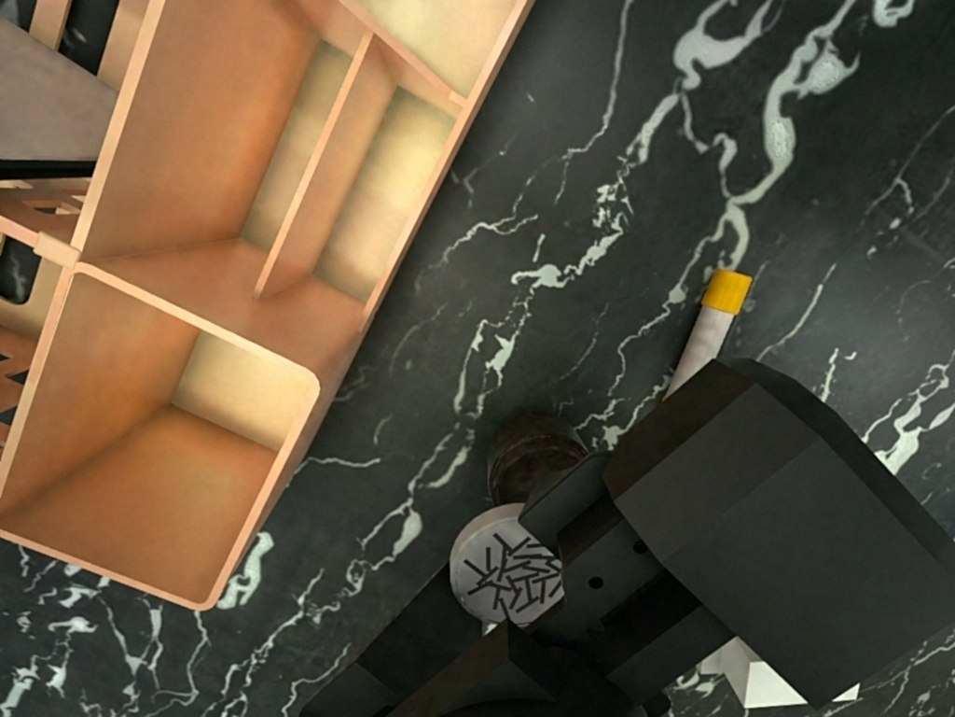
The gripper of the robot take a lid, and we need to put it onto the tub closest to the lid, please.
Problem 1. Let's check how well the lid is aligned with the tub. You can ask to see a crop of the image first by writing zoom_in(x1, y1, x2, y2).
zoom_in(370, 400, 630, 660)
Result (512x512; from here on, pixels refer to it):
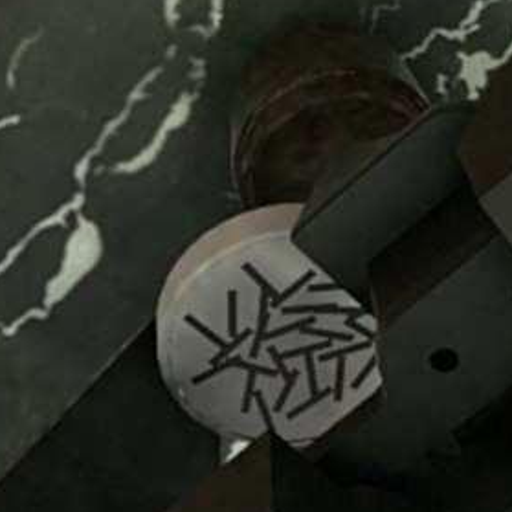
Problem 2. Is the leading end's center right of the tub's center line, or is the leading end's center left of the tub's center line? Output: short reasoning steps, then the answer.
Leading end at (288, 312), tub at (345, 183)
Gap along the axis ≈ 26.5 mm
Pushed straight on, it lands at (274, 225)
Its miss has a component of 78.2 px left
Scale that way ≈ 4.82 px/mm
Offset = 78.2 / 4.82 = 16.2 mm
=> Left
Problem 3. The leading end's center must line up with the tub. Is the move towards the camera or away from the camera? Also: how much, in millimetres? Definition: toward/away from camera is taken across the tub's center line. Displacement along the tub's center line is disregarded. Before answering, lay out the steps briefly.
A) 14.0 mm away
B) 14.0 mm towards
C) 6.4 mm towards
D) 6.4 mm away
Leading end at (288, 312), tub at (345, 183)
Gap along the axis ≈ 26.5 mm
Pushed straight on, it lands at (274, 225)
Its miss has a component of 26.5 px away from the camera
Scale that way ≈ 4.16 px/mm
Offset = 26.5 / 4.16 = 6.4 mm
=> C
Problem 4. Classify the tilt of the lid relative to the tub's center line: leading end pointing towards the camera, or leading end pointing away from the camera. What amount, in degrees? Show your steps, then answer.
If it were straight, the lid would be seen about 40° from end-on
It's seen about 43° from end-on
Its back end leans 43 - 40 = 3° away from the camera, so its leading end points towards the camera
=> Towards, 3 degrees
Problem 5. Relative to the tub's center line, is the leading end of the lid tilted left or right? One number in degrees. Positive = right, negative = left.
-1
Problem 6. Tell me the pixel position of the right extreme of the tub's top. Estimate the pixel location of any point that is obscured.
(445, 161)
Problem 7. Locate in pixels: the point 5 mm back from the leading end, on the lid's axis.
(292, 332)
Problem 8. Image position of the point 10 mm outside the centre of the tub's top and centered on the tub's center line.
(353, 211)
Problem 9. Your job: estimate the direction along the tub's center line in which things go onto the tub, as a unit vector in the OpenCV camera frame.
[-0.03, -0.29, 0.96]
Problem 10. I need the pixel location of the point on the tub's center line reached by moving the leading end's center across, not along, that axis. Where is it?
(369, 265)
